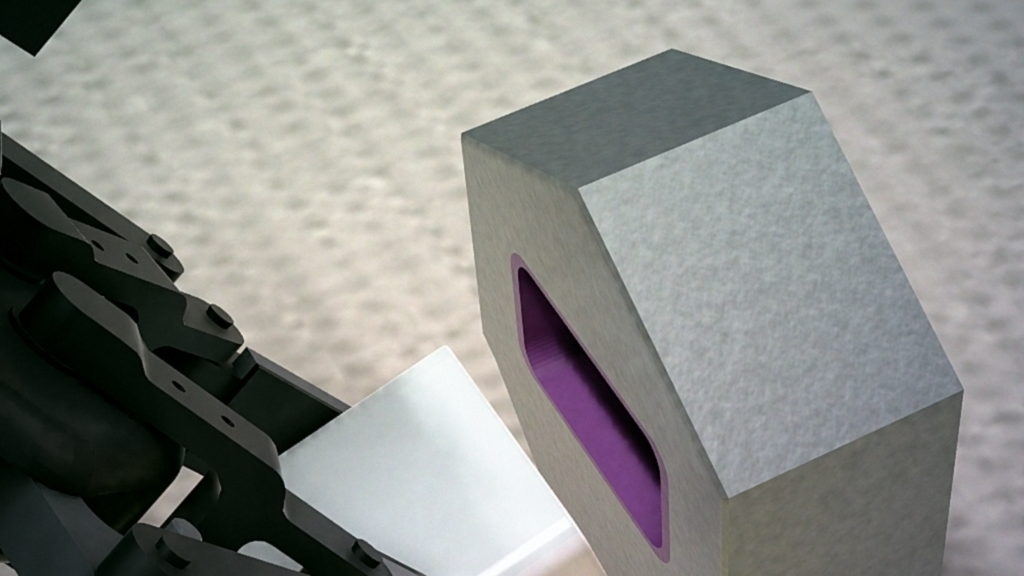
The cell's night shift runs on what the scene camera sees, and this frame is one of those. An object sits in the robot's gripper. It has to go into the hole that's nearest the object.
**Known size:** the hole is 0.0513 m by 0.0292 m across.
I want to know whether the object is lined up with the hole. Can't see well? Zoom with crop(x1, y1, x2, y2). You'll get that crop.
crop(240, 46, 770, 576)
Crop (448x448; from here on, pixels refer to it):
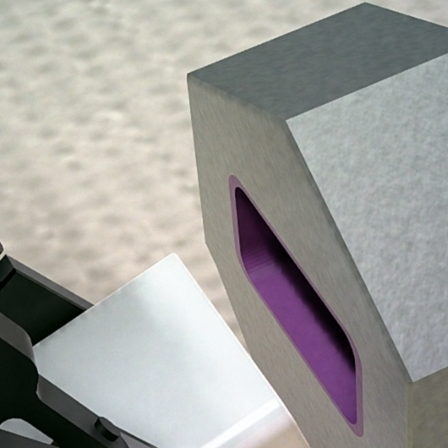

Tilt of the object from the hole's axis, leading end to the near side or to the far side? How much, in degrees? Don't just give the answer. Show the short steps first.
If it were straight, the object would be seen about 76° from end-on
It's seen about 88° from end-on
Its tail end leans 88 - 76 = 12° to the far side, so its leading end points to the near side
Final answer: Near side, 12°

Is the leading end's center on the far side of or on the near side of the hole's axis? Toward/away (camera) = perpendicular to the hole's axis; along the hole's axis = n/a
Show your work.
Leading end at [246, 357], hole at [294, 304]
Gap along the axis ≈ 14.3 mm
Pushed straight in, it lands at [308, 329]
Its miss has a component of 2.6 px to the near side
Scale that way ≈ 1.33 px/mm
Offset = 2.6 / 1.33 = 2.0 mm
Final answer: Near side

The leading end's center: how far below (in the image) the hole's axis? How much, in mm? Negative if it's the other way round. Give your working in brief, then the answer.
Leading end at [246, 357], hole at [294, 304]
Gap along the axis ≈ 14.3 mm
Pushed straight in, it lands at [308, 329]
Its miss has a component of 29.0 px toward the bottom of the picture
Scale that way ≈ 4.9 px/mm
Offset = 29.0 / 4.9 = 5.9 mm
Final answer: 5.9

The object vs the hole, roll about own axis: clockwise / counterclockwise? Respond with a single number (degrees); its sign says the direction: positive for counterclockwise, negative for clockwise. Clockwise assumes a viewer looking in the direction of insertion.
0

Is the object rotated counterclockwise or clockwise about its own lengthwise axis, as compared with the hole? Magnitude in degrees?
0°

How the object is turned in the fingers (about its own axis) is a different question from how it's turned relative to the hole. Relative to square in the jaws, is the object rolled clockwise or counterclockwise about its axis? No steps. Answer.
Clockwise

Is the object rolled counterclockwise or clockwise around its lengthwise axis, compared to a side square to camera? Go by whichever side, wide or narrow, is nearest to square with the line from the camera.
Counterclockwise

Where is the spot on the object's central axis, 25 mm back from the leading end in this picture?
[143, 427]

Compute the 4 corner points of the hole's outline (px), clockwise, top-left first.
[233, 176], [354, 346], [357, 434], [241, 267]

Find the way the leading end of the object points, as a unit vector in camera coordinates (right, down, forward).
[0.83, -0.56, 0.08]

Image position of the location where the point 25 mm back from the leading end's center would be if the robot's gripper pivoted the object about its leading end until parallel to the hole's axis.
[135, 407]
